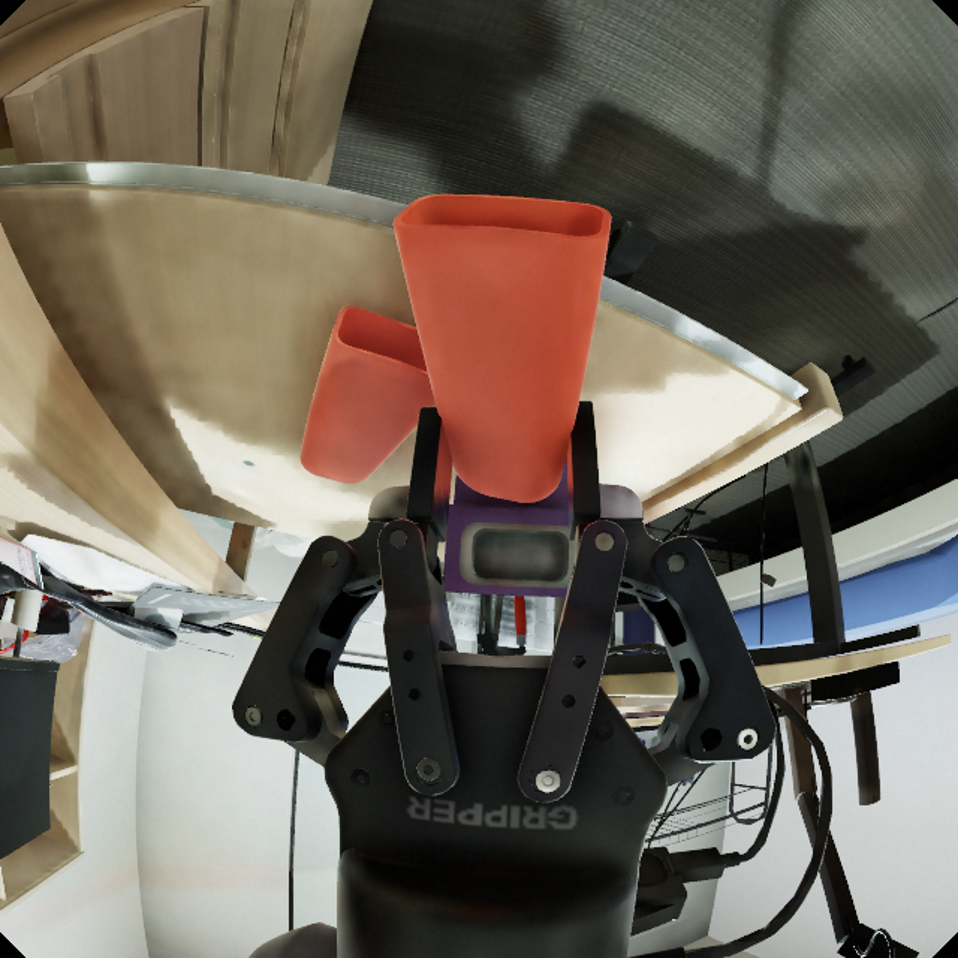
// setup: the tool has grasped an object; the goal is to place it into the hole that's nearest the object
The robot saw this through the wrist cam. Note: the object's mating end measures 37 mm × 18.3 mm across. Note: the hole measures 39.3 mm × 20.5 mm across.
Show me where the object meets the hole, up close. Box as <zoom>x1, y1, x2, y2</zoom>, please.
<zoom>230, 90, 800, 660</zoom>
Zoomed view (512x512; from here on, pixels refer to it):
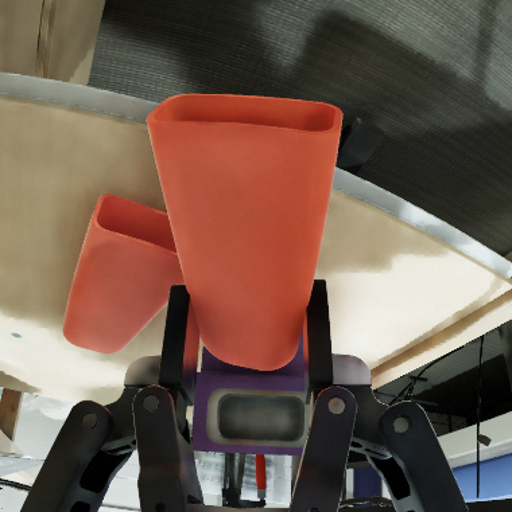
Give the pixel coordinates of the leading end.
(250, 354)
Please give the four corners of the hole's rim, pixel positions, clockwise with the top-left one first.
(218, 393), (305, 396), (303, 442), (215, 438)
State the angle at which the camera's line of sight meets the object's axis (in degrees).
34 deg
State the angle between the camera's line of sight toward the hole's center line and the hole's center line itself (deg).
3 deg
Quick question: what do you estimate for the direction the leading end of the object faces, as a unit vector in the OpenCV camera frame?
[0.06, 0.56, 0.82]
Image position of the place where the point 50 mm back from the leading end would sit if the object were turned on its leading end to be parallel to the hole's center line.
(253, 320)
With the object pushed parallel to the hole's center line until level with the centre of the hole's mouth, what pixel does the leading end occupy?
(250, 361)
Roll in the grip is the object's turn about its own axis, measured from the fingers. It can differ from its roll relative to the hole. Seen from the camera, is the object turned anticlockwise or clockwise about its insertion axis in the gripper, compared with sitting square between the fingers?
Clockwise
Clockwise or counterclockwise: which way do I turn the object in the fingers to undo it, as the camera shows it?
counterclockwise
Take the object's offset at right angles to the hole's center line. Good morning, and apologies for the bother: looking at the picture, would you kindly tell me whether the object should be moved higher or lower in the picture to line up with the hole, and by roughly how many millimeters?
Lower, by 25.7 mm
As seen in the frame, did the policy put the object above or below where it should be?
Above
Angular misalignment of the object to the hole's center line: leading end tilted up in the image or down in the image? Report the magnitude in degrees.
Down, 22 deg
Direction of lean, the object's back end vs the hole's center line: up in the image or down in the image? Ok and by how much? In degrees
Up, 22 deg
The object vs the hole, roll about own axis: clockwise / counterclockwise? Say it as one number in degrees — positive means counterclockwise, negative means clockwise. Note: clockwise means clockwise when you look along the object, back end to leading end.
-12
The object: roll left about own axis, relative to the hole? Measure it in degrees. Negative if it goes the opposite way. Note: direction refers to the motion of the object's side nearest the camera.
12
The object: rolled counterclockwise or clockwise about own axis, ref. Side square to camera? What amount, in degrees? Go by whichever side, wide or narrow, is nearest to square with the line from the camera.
Clockwise, 14 deg
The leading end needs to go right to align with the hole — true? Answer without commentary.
Yes
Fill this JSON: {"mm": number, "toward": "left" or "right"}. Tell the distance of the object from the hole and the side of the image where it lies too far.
{"mm": 4.6, "toward": "left"}
